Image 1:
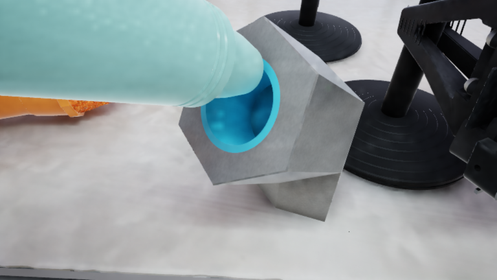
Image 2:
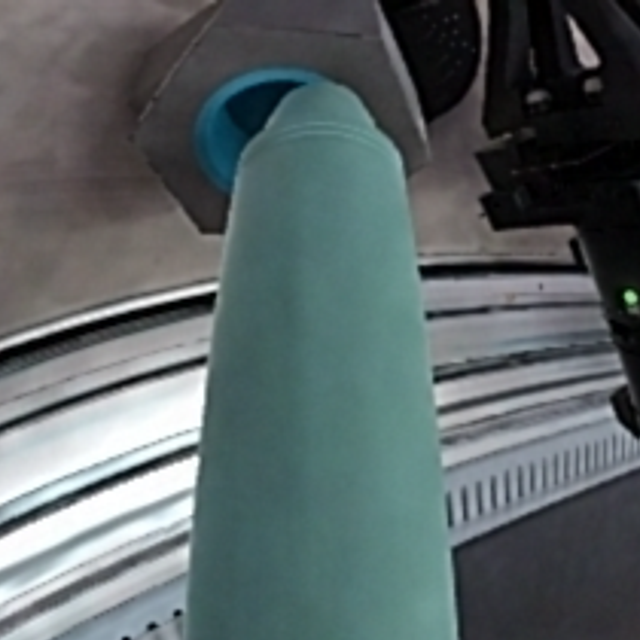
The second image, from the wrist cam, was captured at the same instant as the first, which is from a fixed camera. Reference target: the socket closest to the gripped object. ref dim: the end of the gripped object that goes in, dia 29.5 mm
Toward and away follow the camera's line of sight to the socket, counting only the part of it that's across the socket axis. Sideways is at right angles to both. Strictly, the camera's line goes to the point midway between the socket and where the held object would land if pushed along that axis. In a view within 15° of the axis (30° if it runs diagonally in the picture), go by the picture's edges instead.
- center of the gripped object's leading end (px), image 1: (244,70)
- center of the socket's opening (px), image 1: (236,103)
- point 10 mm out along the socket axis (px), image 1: (219,97)
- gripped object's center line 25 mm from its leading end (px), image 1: (197,56)
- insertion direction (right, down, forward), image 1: [0.59, 0.09, 0.81]
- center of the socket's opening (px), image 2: (280,140)
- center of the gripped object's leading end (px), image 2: (320,112)
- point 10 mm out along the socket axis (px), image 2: (277,158)
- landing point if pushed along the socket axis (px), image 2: (321,107)
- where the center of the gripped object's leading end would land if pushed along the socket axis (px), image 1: (249,72)
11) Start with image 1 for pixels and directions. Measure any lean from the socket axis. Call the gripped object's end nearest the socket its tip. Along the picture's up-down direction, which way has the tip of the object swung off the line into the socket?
Upward
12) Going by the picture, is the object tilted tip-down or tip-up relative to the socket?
tip-up
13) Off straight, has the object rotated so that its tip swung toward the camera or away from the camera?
Away from the camera
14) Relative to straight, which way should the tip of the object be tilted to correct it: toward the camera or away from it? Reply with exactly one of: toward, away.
toward
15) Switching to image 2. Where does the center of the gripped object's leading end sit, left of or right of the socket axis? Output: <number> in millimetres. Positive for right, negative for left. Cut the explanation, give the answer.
7.4
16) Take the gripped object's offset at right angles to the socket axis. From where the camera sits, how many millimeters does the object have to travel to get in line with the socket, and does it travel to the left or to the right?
7.4 mm, to the left
